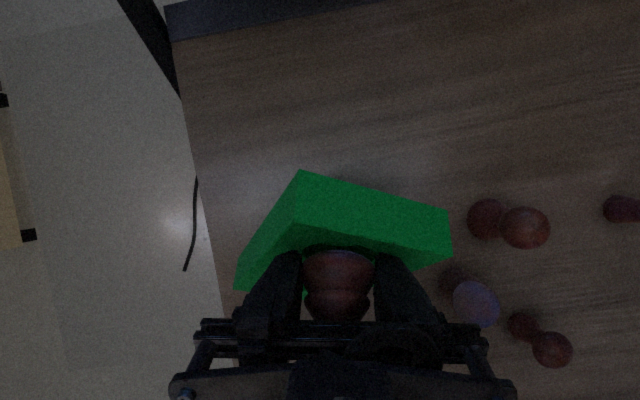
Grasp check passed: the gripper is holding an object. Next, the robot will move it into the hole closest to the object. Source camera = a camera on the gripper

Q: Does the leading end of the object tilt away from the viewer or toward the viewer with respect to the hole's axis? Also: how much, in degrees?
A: 6° away
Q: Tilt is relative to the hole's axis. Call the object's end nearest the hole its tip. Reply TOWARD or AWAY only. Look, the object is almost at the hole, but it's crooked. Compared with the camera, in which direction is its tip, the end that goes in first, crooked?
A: AWAY
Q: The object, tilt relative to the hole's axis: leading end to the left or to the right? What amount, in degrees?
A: 1° left
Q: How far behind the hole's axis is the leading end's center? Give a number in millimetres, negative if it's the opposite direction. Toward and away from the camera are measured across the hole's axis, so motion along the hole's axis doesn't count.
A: -8.3
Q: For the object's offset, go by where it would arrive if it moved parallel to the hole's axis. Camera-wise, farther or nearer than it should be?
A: Nearer
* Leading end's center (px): (337, 262)
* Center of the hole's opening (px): (338, 255)
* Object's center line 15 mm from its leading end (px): (337, 293)
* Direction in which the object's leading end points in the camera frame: [0.05, -0.83, 0.56]
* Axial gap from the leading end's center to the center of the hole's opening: 5.9 mm
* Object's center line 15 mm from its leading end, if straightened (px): (336, 294)
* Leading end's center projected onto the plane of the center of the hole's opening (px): (338, 249)
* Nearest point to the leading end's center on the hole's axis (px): (337, 267)
